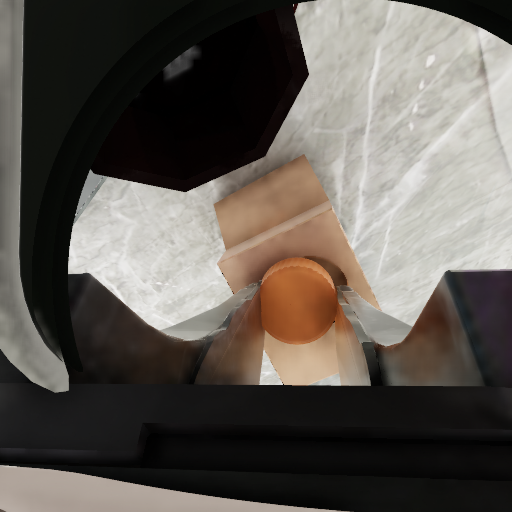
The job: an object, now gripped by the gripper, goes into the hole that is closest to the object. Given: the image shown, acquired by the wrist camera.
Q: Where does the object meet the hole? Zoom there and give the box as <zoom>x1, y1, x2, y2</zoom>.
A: <zoom>210, 210, 380, 380</zoom>
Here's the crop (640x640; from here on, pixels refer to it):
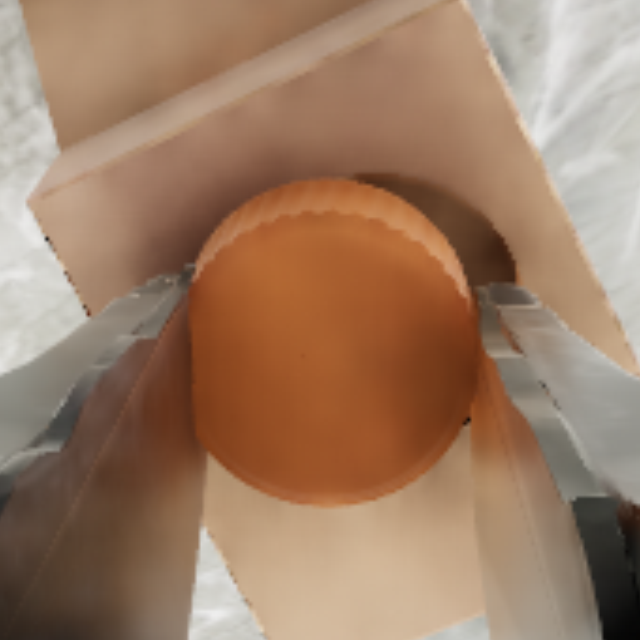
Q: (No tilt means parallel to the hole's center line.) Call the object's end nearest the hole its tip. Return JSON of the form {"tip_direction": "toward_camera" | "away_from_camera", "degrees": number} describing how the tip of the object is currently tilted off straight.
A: {"tip_direction": "away_from_camera", "degrees": 5}
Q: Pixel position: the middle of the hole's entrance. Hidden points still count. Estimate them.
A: (375, 315)
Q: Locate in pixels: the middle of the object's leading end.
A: (326, 319)
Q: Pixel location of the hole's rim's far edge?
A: (373, 451)
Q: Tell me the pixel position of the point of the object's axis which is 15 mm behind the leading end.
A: (324, 362)
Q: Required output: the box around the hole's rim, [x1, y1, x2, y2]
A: [229, 174, 524, 450]
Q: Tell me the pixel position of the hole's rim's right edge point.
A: (526, 318)
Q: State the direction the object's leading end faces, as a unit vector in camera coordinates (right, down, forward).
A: [0.11, -0.17, 0.98]
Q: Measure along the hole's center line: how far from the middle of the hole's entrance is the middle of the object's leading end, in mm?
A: 1.6 mm
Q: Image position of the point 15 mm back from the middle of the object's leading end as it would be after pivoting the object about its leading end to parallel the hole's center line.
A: (323, 377)
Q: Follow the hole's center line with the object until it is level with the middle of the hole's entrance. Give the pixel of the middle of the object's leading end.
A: (327, 314)
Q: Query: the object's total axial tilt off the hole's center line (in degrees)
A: 5 deg
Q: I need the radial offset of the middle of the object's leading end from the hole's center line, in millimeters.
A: 4.8 mm
